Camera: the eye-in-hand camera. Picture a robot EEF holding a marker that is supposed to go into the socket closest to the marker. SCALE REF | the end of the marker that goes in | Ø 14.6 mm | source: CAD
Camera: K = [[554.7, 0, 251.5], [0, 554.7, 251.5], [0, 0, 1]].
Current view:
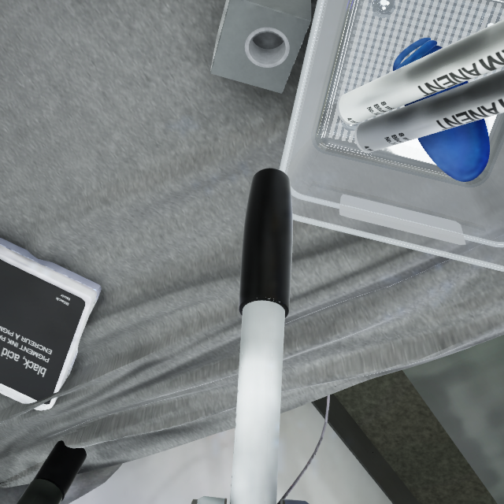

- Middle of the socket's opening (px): (267, 48)
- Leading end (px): (271, 180)
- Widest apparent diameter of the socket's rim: 37 px
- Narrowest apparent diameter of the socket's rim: 33 px
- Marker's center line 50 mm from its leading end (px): (264, 305)
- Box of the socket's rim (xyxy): [248, 30, 285, 64]
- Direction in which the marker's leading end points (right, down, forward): [0.06, -0.79, 0.61]
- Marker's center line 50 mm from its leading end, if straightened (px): (264, 305)
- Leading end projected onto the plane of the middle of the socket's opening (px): (278, 47)
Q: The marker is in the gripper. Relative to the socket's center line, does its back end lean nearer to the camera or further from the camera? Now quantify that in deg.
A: Further, 0.2°
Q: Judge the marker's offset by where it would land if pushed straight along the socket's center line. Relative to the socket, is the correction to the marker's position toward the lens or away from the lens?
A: Away from the lens
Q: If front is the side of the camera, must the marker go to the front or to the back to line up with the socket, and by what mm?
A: To the back, 0.8 mm.
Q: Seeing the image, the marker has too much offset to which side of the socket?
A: The right
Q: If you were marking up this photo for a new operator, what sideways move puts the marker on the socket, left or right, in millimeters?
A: Left, 4.8 mm
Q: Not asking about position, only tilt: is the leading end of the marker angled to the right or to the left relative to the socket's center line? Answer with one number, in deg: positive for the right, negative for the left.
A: 0.0
